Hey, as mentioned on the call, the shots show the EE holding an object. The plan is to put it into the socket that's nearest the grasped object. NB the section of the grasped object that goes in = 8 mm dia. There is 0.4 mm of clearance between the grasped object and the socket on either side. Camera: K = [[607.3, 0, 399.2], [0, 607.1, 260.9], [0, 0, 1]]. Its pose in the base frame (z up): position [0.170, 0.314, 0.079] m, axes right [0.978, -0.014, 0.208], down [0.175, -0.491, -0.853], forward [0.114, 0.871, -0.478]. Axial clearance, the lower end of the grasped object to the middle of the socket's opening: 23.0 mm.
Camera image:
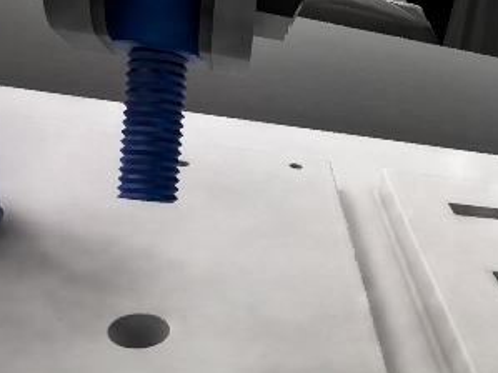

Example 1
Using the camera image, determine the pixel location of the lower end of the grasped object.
(147, 200)
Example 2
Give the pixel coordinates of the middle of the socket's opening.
(139, 330)
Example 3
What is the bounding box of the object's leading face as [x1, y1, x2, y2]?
[116, 197, 178, 203]
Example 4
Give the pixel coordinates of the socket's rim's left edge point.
(108, 331)
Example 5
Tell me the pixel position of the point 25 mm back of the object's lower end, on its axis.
(161, 18)
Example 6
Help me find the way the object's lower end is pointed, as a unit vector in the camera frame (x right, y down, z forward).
[-0.12, 0.99, 0.09]
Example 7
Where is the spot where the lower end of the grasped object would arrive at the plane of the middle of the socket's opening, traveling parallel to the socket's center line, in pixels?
(146, 330)
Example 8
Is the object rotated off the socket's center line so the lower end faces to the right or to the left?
Left
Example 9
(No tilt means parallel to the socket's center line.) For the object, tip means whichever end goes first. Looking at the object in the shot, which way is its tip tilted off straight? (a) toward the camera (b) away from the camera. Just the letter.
a
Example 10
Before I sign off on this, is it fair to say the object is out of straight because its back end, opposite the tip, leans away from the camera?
Yes
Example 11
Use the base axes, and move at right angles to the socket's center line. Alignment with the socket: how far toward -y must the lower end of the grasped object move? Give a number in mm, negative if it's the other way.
0.1
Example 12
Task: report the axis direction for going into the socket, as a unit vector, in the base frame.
[0.00, 0.00, -1.00]
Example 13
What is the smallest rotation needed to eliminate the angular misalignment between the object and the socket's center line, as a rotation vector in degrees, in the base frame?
[24, 4, 0]
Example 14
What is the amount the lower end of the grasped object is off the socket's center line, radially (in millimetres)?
1.0 mm
